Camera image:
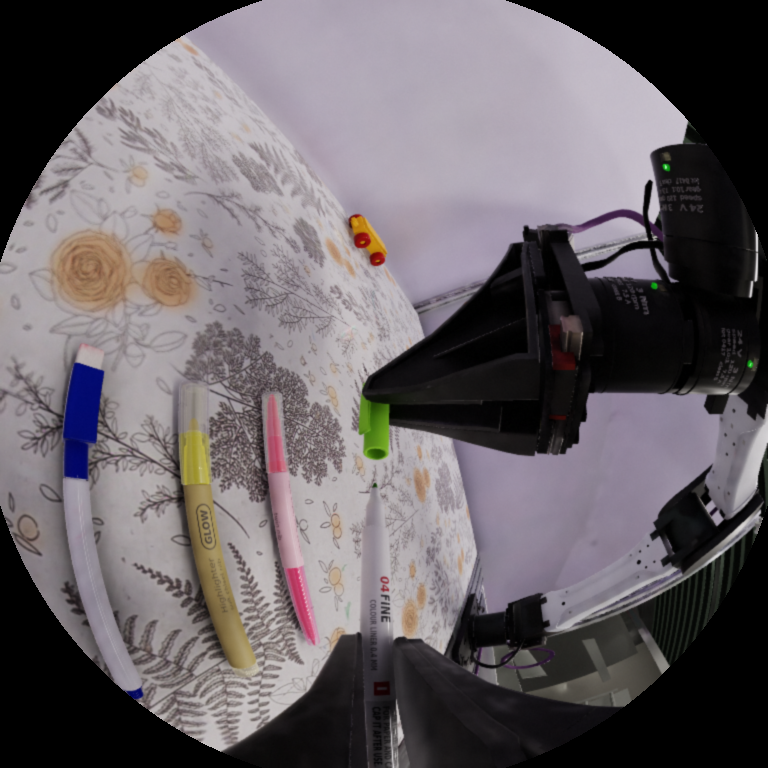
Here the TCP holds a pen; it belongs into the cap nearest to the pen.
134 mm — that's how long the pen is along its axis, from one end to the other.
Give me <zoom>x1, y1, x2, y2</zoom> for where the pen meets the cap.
<zoom>310, 420, 460, 570</zoom>
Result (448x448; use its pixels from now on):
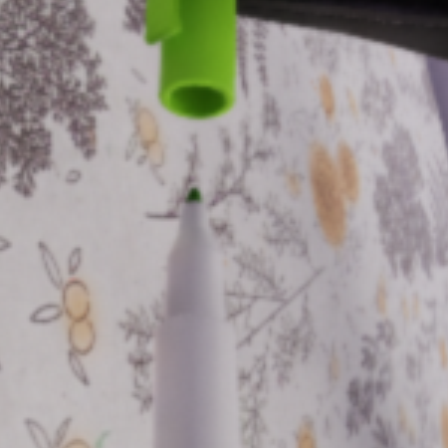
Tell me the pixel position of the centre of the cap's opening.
[196, 100]
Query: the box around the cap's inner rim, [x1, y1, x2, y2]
[167, 85, 225, 114]
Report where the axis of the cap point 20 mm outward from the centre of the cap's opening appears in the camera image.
[192, 227]
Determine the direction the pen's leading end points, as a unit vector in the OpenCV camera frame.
[-0.02, -0.54, 0.84]
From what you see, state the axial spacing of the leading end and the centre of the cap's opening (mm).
11.4 mm
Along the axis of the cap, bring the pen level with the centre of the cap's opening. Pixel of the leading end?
[196, 120]
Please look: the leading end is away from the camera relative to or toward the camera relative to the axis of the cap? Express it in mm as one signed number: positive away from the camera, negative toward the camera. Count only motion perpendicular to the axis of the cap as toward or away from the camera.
5.9
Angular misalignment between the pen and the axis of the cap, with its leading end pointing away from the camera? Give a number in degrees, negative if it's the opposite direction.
12
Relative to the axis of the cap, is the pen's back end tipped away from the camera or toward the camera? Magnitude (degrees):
Toward, 12°
